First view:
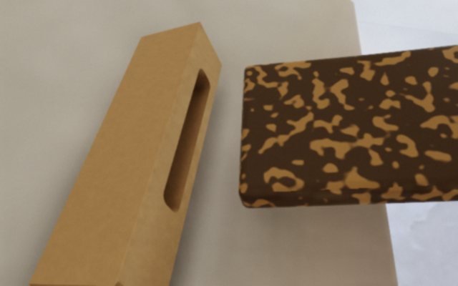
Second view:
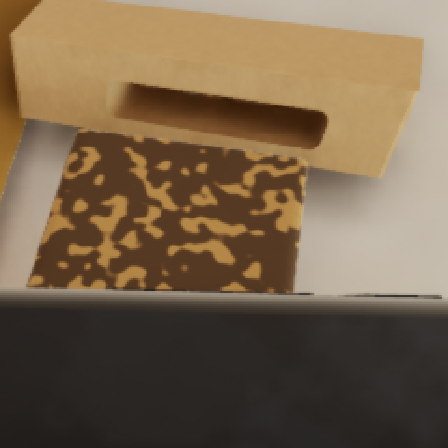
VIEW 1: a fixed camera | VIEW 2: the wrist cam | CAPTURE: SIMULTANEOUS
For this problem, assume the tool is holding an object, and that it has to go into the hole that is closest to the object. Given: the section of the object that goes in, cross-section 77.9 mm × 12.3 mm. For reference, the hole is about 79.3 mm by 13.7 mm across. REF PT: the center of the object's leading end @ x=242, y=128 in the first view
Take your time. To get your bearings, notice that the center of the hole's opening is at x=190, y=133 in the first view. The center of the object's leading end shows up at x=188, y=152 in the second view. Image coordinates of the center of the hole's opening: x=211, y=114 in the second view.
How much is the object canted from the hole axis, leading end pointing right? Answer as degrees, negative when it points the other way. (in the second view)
-9
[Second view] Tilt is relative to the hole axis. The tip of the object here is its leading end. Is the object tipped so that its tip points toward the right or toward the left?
Its tip points toward the left.
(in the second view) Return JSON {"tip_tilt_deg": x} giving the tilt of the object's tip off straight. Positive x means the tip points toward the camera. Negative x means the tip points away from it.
{"tip_tilt_deg": 10}
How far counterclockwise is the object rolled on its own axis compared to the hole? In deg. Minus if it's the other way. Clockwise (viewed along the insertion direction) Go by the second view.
-3
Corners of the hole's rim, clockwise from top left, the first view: x=200, y=65, x=211, y=84, x=177, y=216, x=161, y=199
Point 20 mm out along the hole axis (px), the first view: x=229, y=127
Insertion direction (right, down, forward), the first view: [-0.92, 0.12, 0.38]
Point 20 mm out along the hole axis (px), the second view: x=198, y=144
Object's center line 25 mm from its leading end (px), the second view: x=175, y=210
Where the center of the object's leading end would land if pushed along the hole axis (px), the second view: x=206, y=113
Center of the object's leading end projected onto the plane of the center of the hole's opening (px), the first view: x=189, y=135
